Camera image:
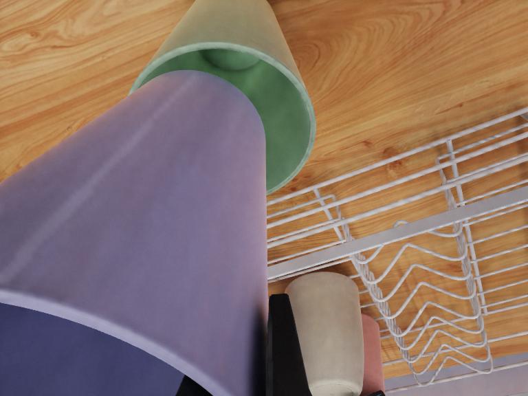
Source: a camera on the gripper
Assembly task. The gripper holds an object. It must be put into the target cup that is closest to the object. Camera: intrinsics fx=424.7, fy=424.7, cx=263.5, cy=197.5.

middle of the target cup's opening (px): x=221, y=135
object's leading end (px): x=197, y=136
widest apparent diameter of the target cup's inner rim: 180 px
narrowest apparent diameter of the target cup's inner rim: 149 px
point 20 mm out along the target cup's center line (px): x=218, y=161
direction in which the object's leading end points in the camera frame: [0.10, -0.58, 0.81]
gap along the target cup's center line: 8.0 mm
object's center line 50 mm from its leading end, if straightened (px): x=183, y=215
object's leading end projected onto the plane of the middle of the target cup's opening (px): x=199, y=126

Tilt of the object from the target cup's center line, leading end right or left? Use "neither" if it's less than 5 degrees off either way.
right

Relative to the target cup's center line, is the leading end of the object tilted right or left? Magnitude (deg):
right, 7.7 degrees

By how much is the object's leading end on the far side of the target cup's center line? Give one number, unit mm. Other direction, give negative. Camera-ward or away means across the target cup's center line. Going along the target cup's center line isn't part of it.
-2.9

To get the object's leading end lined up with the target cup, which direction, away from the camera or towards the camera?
away
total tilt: 9.2 degrees
